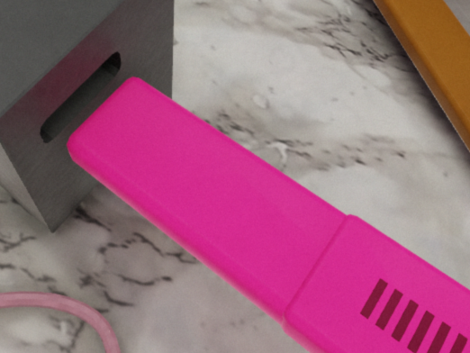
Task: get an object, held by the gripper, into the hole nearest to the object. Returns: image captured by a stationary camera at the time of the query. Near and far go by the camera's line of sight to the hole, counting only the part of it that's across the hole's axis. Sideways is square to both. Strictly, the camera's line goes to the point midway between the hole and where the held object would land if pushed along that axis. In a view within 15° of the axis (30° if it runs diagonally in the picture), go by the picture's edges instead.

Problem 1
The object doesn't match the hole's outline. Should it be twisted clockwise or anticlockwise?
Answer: anticlockwise

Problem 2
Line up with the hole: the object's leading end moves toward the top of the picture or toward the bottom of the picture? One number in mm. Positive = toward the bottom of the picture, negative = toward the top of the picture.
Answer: 0

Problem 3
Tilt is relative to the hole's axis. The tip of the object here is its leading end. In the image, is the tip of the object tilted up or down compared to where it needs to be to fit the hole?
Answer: down

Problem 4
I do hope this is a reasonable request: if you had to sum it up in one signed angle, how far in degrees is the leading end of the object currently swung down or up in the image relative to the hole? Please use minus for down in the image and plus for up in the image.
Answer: -2°

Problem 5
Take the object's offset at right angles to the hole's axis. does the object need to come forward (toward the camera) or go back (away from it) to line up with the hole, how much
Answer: forward, 6 mm

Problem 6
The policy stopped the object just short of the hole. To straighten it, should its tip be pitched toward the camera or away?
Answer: Its tip should be pitched toward the camera.

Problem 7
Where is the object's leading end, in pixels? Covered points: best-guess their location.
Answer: (99, 112)

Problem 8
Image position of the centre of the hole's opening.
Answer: (82, 96)

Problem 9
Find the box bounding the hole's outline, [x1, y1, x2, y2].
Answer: [37, 47, 121, 147]

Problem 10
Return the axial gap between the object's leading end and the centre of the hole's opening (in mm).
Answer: 4

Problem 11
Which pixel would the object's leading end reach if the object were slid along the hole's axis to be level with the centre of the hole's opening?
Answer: (89, 104)

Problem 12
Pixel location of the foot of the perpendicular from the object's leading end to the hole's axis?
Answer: (93, 105)
